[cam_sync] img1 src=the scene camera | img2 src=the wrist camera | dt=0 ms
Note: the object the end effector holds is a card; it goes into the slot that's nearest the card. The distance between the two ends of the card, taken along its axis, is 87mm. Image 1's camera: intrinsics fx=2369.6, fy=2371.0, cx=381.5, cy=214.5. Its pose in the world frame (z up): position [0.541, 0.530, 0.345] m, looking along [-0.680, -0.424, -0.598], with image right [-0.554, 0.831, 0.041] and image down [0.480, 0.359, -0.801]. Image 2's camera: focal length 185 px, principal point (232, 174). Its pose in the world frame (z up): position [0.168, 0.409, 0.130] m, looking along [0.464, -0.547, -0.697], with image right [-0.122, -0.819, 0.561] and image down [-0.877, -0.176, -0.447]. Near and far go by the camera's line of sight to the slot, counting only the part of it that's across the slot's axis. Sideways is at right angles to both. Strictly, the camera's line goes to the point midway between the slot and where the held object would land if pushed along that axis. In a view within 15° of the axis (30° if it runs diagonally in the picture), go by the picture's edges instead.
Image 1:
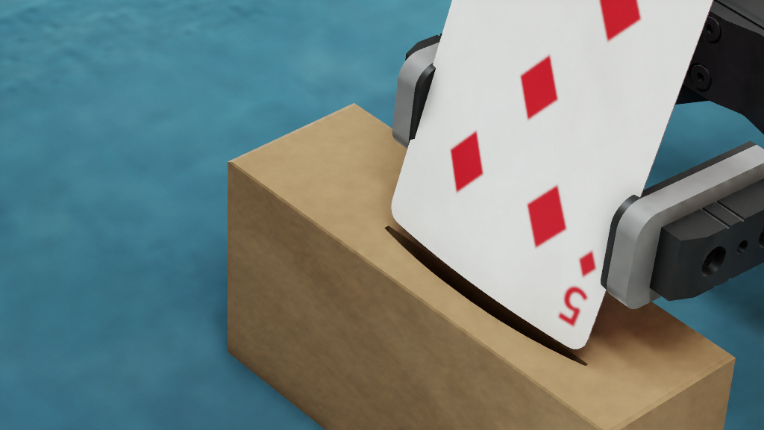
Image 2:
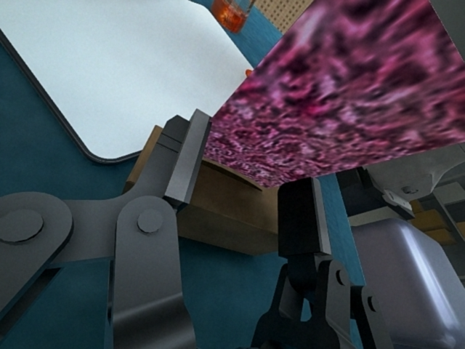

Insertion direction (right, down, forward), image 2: [-0.56, 0.45, 0.70]
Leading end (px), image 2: (229, 169)
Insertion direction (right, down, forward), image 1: [-0.04, 0.80, 0.60]
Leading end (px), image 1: (477, 283)
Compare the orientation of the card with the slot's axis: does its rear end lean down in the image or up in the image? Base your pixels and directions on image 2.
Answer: Down
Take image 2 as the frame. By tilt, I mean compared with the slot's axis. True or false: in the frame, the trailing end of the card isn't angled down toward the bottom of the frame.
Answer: False
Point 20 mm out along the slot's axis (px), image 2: (246, 154)
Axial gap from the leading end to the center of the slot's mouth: 3 mm
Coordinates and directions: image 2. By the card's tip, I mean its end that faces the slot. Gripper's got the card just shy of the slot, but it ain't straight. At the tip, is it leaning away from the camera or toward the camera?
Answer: Away
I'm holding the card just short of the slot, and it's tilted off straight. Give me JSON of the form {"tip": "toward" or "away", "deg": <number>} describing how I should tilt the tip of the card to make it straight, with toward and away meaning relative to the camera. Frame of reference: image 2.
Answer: {"tip": "toward", "deg": 15.0}
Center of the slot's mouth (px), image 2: (225, 172)
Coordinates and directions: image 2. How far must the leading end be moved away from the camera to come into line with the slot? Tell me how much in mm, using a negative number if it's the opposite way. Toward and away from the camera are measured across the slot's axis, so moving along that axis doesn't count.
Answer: 0
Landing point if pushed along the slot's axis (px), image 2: (226, 172)
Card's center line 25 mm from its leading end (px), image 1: (514, 172)
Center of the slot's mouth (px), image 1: (477, 296)
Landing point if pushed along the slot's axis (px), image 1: (476, 296)
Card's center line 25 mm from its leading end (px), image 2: (255, 157)
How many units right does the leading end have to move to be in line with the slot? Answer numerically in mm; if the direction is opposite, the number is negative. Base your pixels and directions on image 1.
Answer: 0
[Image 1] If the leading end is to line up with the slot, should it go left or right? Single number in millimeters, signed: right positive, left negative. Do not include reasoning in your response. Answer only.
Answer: 0
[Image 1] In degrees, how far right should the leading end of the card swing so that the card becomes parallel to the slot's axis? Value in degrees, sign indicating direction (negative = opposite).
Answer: 12.4
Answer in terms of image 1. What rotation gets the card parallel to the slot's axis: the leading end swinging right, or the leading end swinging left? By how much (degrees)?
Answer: Right, 12.4°
